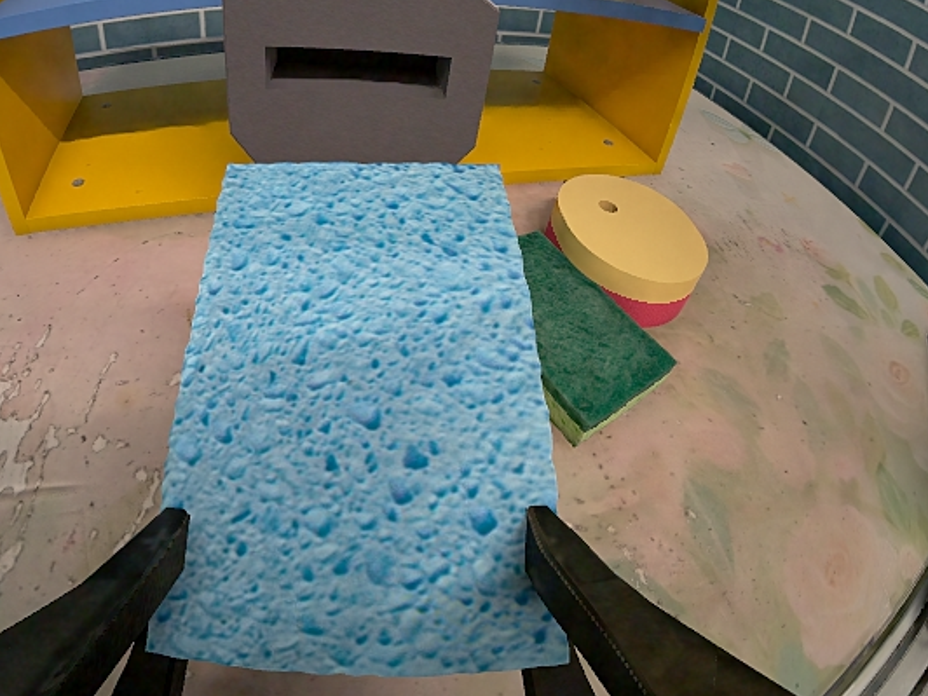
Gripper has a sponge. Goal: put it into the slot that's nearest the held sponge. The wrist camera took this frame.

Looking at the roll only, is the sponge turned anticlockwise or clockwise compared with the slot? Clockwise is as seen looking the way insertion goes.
anticlockwise
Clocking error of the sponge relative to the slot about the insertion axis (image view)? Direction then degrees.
CCW 4 deg
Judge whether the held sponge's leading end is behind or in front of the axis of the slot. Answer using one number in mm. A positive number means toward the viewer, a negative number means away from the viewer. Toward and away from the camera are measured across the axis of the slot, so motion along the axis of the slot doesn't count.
+4
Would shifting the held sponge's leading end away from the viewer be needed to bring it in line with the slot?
yes
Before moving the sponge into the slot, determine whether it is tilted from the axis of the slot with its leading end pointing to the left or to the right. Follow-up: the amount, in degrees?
0 degrees
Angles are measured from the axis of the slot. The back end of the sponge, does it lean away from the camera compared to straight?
Yes
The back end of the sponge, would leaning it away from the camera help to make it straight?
No
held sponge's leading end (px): (362, 178)
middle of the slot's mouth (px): (357, 71)
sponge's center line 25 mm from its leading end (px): (362, 250)
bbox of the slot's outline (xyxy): [264, 46, 451, 99]
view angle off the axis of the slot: 21 degrees
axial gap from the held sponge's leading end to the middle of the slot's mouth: 94 mm
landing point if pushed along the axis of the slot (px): (361, 62)
